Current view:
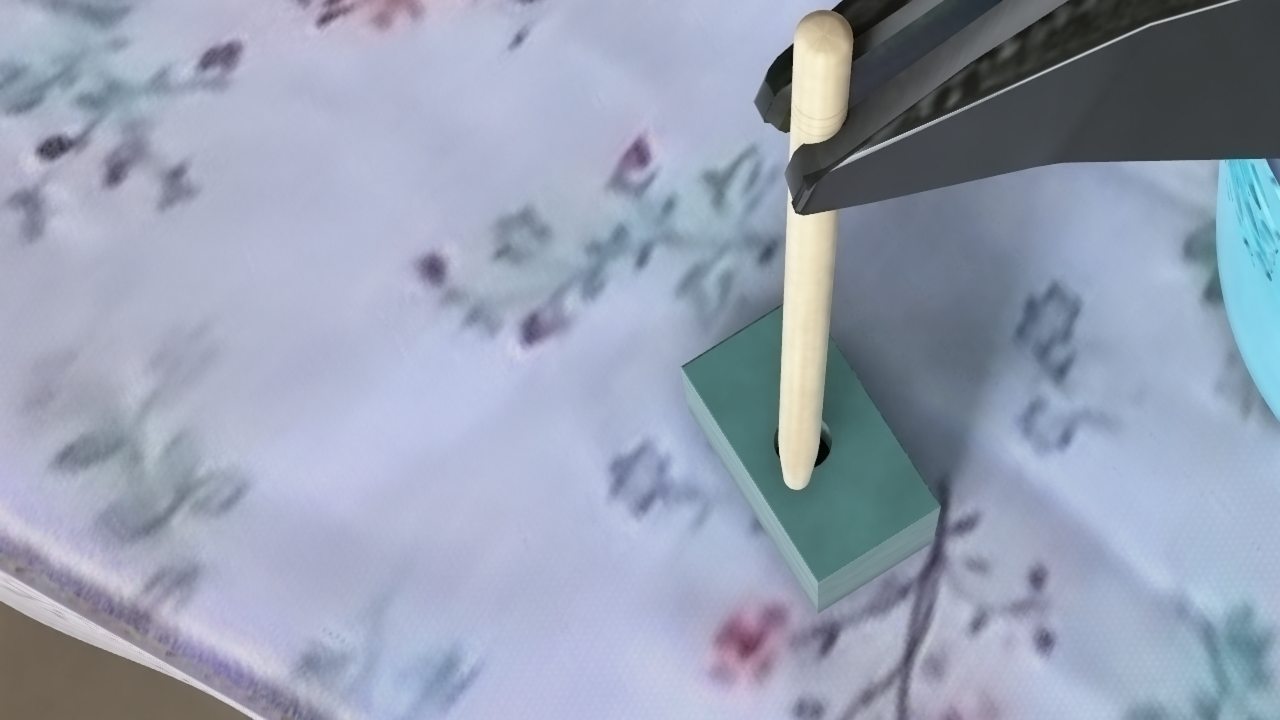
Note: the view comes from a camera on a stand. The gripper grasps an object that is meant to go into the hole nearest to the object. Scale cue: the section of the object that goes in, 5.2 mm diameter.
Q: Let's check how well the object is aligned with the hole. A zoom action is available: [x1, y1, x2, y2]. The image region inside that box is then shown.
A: [660, 360, 910, 610]
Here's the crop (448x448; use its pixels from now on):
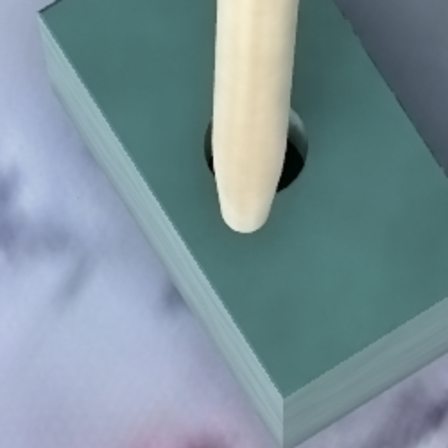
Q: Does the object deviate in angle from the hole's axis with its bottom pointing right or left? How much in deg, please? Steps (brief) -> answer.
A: Bottom at (245, 212)
50 mm back along its center line: (254, 58)
If it were straight, that would be at (242, 107)
The difference has a component of 12.6 px right
At about 13.95 px/mm, that's 12.6 / 13.95 = 0.9 mm
Its rear end leans asin(0.9 / 50) = 1° that way, so its bottom points left
Answer: Left, 1 degree
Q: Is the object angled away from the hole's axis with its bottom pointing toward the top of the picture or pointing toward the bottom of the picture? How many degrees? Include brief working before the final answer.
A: Bottom at (245, 212)
50 mm back along its center line: (254, 58)
If it were straight, that would be at (242, 107)
The difference has a component of 49.1 px toward the top of the picture
At about 13.74 px/mm, that's 49.1 / 13.74 = 3.6 mm
Its rear end leans asin(3.6 / 50) = 4° that way, so its bottom points toward the bottom of the picture
Answer: Down, 4 degrees
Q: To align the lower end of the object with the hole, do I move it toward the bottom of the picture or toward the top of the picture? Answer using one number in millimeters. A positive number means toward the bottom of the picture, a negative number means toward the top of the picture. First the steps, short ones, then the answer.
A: Bottom at (245, 212), hole at (255, 145)
Gap along the axis ≈ 5.8 mm
Pushed straight in, it lands at (245, 223)
Its miss has a component of 77.4 px toward the bottom of the picture
Scale that way ≈ 12.46 px/mm
Offset = 77.4 / 12.46 = 6.2 mm
Answer: -6.2
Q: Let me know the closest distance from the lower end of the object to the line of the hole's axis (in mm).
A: 6.3 mm
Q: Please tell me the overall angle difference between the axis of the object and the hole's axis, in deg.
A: 4 degrees
